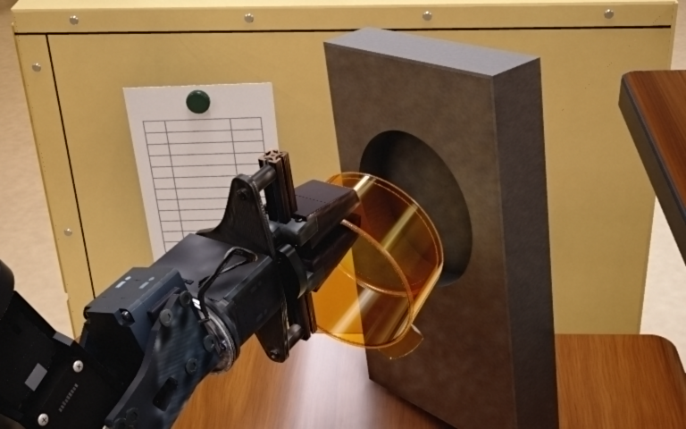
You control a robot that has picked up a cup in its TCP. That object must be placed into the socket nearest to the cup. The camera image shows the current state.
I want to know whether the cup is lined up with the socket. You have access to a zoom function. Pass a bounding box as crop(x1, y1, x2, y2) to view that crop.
crop(260, 90, 550, 380)
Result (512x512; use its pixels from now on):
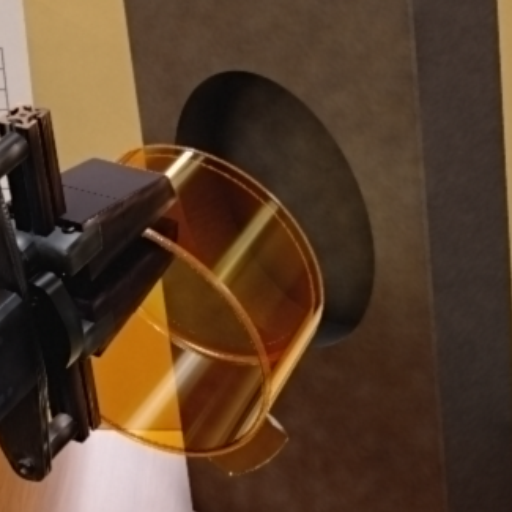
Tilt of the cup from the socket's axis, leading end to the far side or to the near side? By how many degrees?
far side, 10°
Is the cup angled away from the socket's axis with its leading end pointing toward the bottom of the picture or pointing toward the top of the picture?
up
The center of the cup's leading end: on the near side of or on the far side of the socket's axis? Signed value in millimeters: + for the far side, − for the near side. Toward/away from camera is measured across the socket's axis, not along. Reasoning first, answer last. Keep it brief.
Leading end at x=204, y=254, socket at x=269, y=211
Gap along the axis ≈ 21.2 mm
Pushed straight in, it lands at x=258, y=229
Its miss has a component of 17.5 px to the far side
Scale that way ≈ 1.97 px/mm
Offset = 17.5 / 1.97 = 8.9 mm
Answer: 8.9
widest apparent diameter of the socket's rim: 294 px
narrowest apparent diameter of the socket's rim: 172 px
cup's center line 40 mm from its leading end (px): x=135, y=339
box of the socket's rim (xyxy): [174, 71, 373, 347]
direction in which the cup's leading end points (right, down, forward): [0.51, -0.57, 0.64]
